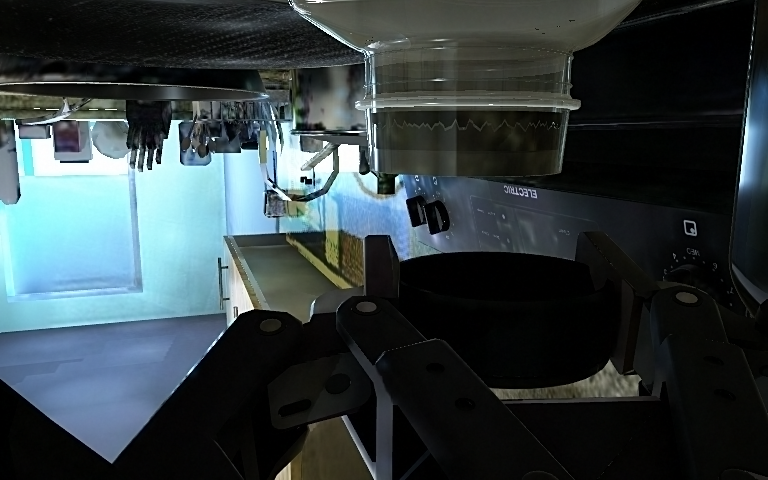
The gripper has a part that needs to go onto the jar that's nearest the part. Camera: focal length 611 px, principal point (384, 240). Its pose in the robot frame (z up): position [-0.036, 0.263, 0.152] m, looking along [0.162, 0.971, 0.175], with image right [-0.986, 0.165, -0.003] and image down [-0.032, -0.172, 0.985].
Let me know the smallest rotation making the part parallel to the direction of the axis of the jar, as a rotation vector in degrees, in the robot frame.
[0, 0, 0]

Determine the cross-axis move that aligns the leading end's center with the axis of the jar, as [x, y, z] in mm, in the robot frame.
[9.3, 9.2, 0.0]

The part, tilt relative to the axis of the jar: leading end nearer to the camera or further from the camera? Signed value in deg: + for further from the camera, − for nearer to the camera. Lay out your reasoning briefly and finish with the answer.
Leading end at (497, 272)
10 mm back along its center line: (496, 311)
If it were straight, that would be at (495, 311)
The difference has a component of 0.0 px nearer to the camera
At about 1.14 px/mm, that's 0.0 / 1.14 = 0.0 mm
Its rear end leans asin(0.0 / 10) = 0° that way
Final answer: 0

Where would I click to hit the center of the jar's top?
(463, 170)

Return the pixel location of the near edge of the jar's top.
(460, 176)

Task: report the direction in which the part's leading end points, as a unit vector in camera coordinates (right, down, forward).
[0.00, -0.98, -0.17]

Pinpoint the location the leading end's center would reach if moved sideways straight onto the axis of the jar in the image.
(461, 263)

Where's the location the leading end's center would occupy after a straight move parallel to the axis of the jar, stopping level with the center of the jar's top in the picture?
(500, 173)
